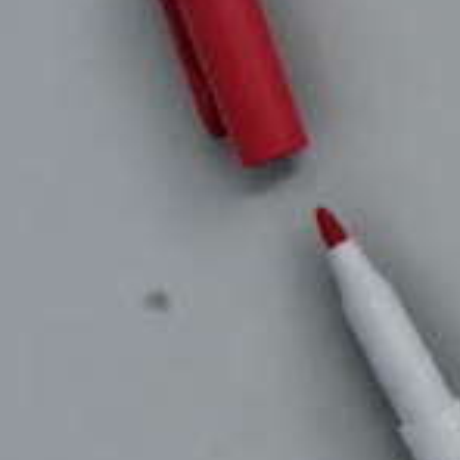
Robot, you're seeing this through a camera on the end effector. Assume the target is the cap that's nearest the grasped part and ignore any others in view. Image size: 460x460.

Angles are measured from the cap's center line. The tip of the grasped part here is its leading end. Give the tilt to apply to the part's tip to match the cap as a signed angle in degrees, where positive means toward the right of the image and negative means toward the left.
+8°

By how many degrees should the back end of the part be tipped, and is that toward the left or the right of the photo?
8°, toward the left.

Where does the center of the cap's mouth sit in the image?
(276, 158)

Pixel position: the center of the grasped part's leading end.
(318, 206)

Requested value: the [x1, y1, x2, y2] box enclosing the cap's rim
[247, 147, 306, 168]

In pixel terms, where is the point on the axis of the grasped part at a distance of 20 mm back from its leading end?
(380, 323)

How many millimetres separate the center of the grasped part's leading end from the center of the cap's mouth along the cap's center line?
9.0 mm

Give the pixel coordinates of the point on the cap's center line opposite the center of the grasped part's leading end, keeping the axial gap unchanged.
(297, 214)

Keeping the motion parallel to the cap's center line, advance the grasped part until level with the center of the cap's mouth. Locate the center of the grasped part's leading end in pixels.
(298, 150)

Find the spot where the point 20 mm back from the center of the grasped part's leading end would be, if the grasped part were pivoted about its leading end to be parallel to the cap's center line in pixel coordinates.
(363, 329)
